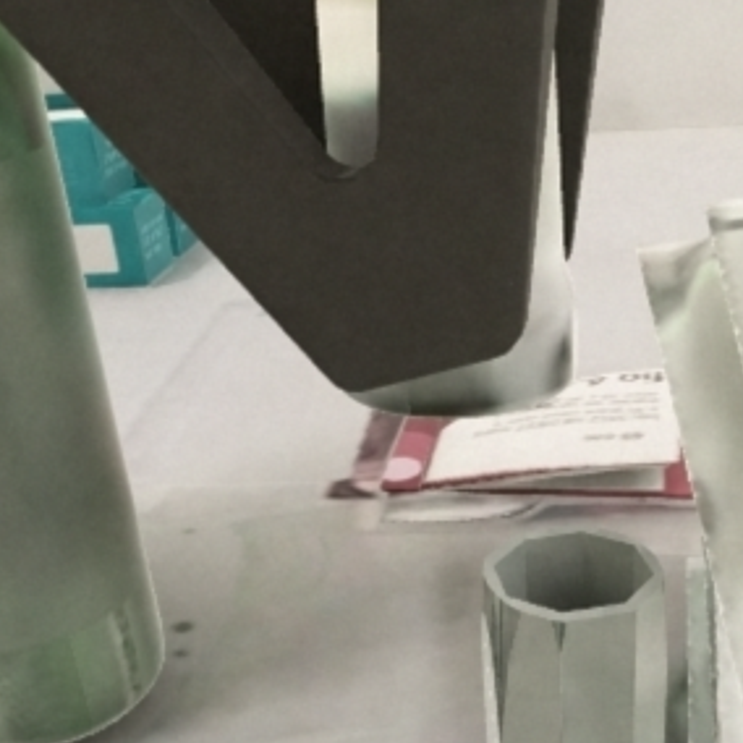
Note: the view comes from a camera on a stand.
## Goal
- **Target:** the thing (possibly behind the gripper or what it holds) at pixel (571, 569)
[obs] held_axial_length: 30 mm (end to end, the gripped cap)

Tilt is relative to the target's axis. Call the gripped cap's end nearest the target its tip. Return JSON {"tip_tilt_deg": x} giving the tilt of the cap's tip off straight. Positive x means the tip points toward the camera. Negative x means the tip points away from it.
{"tip_tilt_deg": 2.0}
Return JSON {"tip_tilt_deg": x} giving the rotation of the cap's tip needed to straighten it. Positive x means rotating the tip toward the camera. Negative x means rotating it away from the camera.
{"tip_tilt_deg": -2.0}
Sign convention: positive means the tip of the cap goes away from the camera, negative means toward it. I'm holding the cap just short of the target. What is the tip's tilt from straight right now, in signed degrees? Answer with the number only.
-2.0
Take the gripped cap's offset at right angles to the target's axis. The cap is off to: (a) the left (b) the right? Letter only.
a
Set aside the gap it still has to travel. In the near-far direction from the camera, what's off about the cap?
It's too far from the camera.
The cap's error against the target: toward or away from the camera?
Away
